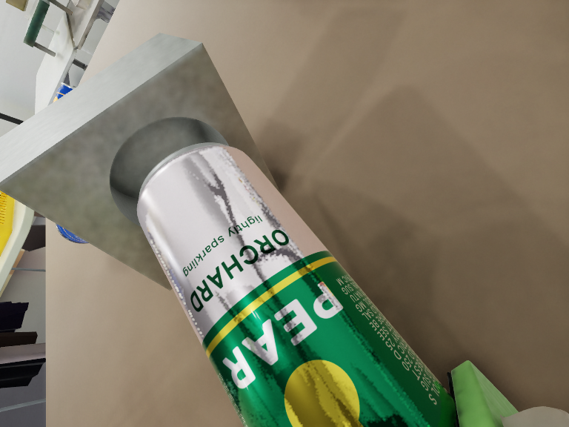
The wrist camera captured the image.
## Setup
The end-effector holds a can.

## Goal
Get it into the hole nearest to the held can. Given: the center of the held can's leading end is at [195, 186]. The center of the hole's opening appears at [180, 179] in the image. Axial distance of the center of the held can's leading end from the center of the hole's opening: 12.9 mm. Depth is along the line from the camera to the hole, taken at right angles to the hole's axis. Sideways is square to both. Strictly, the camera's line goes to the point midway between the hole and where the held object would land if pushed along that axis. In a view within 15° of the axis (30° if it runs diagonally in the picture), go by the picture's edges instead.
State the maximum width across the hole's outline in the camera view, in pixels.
127
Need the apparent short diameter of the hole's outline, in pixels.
111
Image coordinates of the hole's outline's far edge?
[213, 213]
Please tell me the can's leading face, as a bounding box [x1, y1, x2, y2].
[137, 141, 243, 224]
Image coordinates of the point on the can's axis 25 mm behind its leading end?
[223, 228]
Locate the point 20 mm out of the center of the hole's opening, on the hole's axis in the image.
[198, 198]
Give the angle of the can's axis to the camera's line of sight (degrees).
52
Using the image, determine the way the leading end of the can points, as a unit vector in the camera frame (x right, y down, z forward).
[-0.58, -0.71, 0.40]
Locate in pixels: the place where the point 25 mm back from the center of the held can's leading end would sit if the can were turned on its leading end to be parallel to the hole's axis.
[222, 214]
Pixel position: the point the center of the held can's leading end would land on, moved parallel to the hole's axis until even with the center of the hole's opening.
[184, 175]
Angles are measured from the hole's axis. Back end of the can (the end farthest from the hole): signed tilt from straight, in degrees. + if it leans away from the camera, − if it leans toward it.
17°
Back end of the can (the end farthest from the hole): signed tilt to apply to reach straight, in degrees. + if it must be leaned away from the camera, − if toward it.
-17°
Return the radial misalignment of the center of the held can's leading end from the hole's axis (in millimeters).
2.8
